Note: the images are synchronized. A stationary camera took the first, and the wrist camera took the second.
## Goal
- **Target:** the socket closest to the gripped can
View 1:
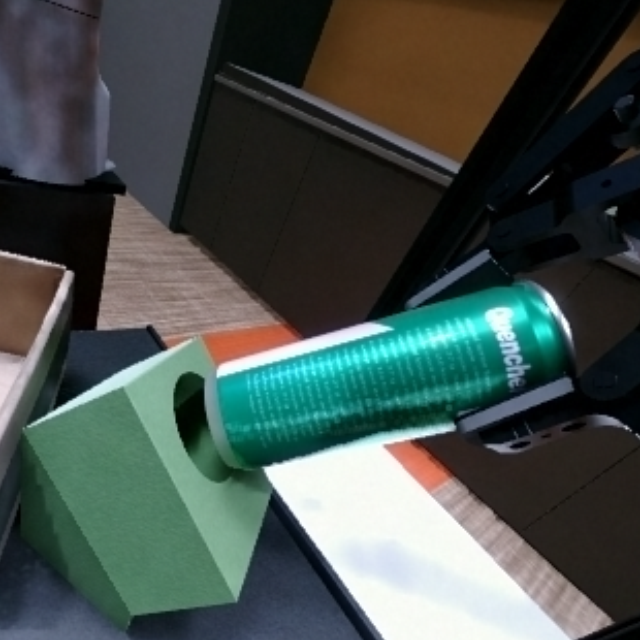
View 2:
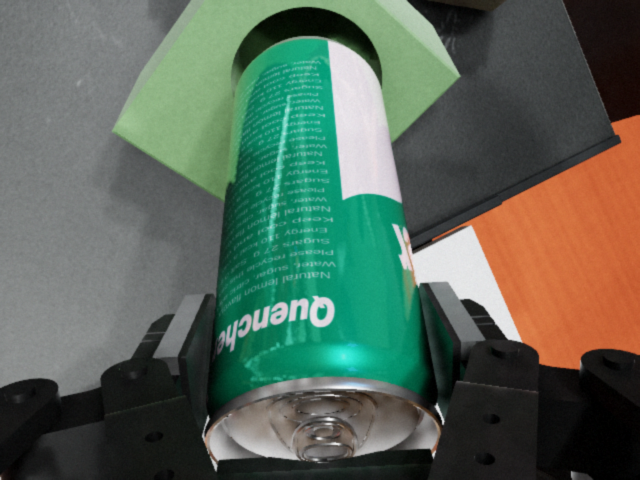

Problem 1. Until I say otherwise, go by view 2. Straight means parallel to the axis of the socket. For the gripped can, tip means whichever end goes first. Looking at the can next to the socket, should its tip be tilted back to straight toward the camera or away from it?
Its tip should be tilted back away from the camera.

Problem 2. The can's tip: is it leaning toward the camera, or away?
toward

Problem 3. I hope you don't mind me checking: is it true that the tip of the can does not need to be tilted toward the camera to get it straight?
Yes
